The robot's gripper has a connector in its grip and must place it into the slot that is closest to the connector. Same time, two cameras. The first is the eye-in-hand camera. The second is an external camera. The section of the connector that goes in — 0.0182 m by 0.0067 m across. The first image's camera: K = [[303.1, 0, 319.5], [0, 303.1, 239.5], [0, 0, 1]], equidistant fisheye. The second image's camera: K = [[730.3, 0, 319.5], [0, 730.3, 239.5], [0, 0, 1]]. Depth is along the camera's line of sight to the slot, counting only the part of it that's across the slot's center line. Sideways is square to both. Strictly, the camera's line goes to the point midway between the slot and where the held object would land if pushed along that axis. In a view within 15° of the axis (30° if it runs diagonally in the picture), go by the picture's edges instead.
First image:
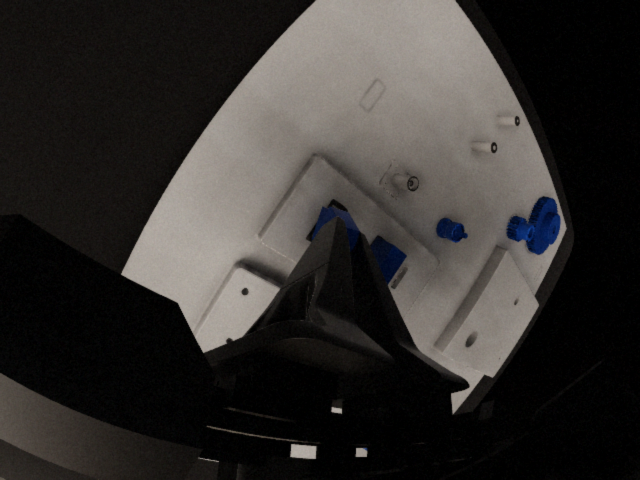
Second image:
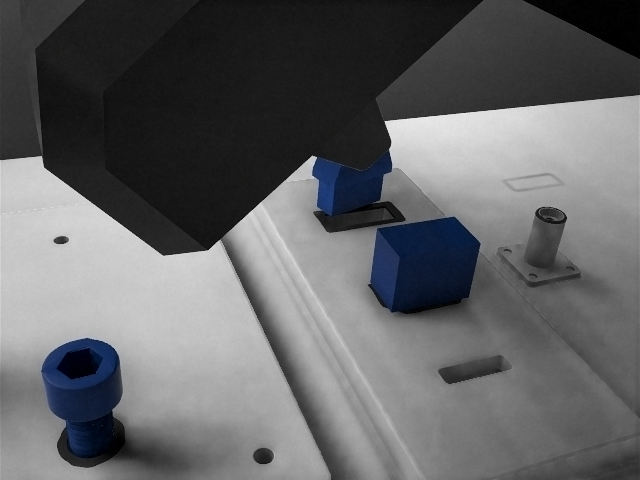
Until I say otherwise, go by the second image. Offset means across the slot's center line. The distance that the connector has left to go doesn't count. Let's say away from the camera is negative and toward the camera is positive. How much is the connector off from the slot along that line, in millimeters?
-2 mm
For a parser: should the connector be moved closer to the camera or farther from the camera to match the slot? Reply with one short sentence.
It should be moved closer to the camera.
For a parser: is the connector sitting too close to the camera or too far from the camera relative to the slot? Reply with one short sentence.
It is too far from the camera.
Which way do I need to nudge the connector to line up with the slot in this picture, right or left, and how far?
Right, 4 mm
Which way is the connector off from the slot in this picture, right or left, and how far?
Left, 4 mm
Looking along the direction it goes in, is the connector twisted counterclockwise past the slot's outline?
Yes.
